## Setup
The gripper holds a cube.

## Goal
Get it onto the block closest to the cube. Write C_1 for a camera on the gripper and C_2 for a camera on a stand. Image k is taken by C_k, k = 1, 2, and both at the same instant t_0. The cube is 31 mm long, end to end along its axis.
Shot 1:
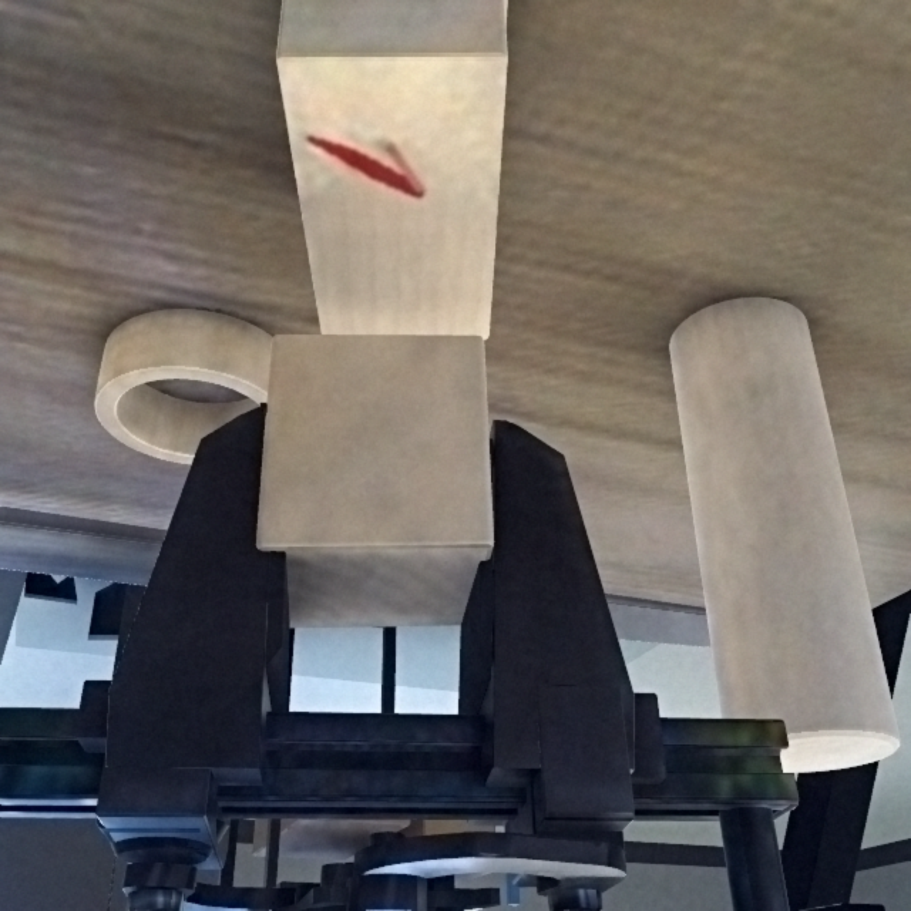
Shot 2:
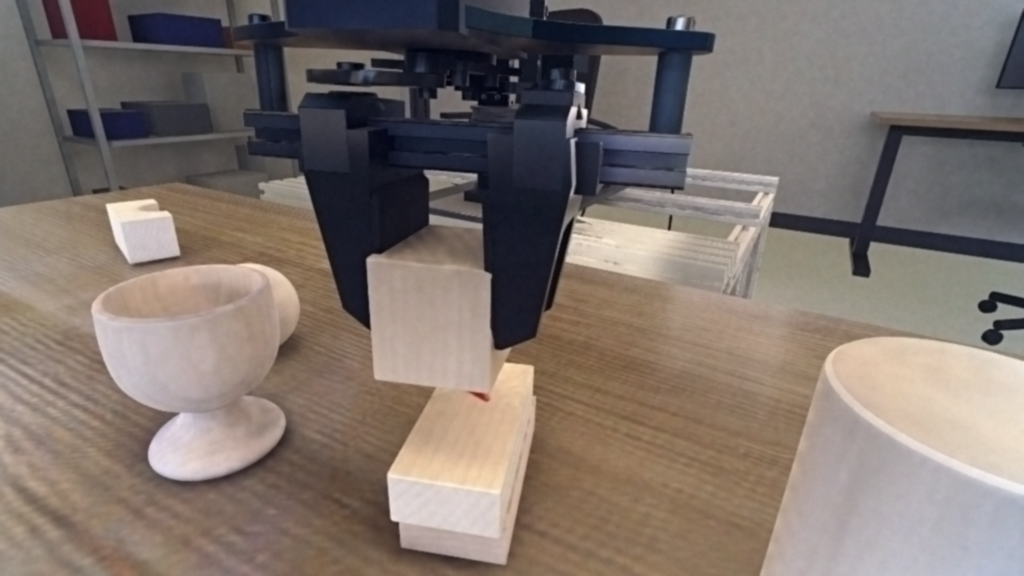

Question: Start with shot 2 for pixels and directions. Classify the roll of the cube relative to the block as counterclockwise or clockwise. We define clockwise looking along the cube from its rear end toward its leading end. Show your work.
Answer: Across its leading end, its midline runs from (399, 350) to (504, 365)
Matched to the block, that would run from (398, 351) to (505, 363)
So it's rolled about 3° clockwise
=> Clockwise

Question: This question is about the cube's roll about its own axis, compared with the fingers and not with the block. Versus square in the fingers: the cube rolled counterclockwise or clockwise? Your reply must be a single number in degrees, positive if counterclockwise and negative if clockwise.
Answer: 3

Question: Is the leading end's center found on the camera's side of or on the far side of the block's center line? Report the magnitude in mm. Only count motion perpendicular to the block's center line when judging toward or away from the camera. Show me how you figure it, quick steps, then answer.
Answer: Shot 2: leading end at (450, 357), block at (472, 410)
Shot 1: leading end at (377, 391), block at (400, 222)
Let g be the gap along the axis, d the offset away from shot 2's camera, and s the offset to the right in shot 2
s ≈ -5.8 mm
In shot 2 it looks 13.5 mm out along the axis: 0.81 g + 0.58 d + 0.01 s = 13.5
In shot 1 it looks 24.1 mm out along the axis: 0.74 g - 0.64 d - 0.21 s = 24.1
Solving: g = 23.2 mm, d = -9.0 mm
=> 9.0 mm to the camera's side
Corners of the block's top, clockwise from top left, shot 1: (272, 54), (511, 56), (489, 342), (320, 341)
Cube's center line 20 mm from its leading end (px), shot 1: (373, 515)
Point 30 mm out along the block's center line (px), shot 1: (396, 393)
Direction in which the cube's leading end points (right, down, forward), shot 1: [-0.01, -0.87, 0.49]
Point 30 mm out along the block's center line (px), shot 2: (472, 318)
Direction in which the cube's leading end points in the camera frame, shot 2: [-0.02, 0.93, 0.38]
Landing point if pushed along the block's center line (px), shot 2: (452, 430)
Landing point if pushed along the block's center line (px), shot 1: (381, 267)

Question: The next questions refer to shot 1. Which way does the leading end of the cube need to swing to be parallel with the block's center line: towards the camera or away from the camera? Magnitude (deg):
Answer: 0 degrees
